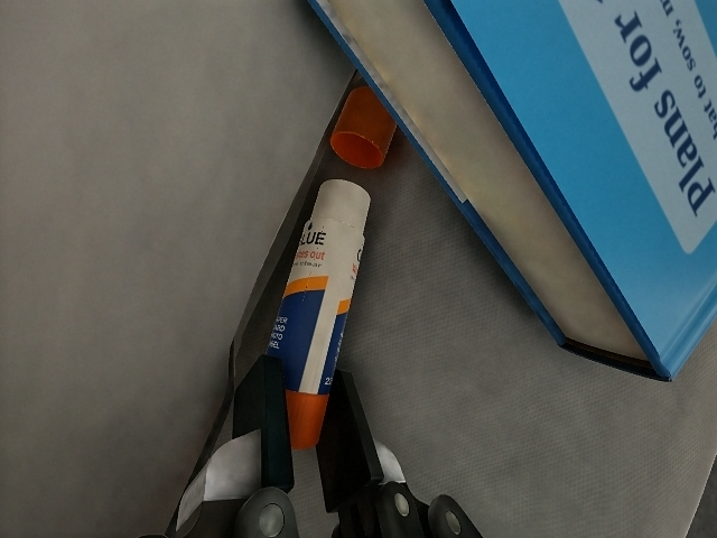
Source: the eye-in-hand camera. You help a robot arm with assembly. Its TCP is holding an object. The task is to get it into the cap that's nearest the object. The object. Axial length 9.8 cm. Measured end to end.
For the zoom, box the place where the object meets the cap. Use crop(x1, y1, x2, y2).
crop(250, 100, 560, 410)
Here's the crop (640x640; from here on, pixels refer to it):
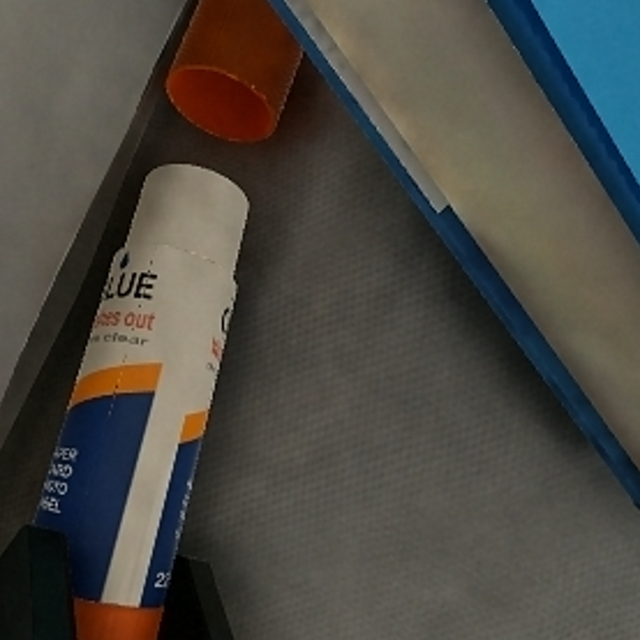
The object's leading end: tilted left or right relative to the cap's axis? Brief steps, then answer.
Leading end at (196, 197)
50 mm back along its center line: (137, 416)
If it were straight, that would be at (111, 411)
The difference has a component of 24.7 px right
At about 5.01 px/mm, that's 24.7 / 5.01 = 4.9 mm
Its tail end leans asin(4.9 / 50) = 6° that way, so its leading end points left
Answer: Left
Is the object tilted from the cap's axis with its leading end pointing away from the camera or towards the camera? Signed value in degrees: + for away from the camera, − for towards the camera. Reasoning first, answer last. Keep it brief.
If it were straight, the object would be seen about 68° from end-on
It's seen about 59° from end-on
Its tail end leans 68 - 59 = 9° towards the camera, so its leading end points away from the camera
Answer: 9
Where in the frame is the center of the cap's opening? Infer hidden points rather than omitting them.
(220, 106)
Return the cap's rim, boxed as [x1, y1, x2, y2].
[170, 68, 271, 139]
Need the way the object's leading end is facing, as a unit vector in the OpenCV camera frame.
[0.22, -0.93, 0.29]
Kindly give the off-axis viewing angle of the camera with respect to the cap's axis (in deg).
60°
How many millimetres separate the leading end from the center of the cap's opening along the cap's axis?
22.5 mm
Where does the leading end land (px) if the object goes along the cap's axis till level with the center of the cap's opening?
(231, 109)
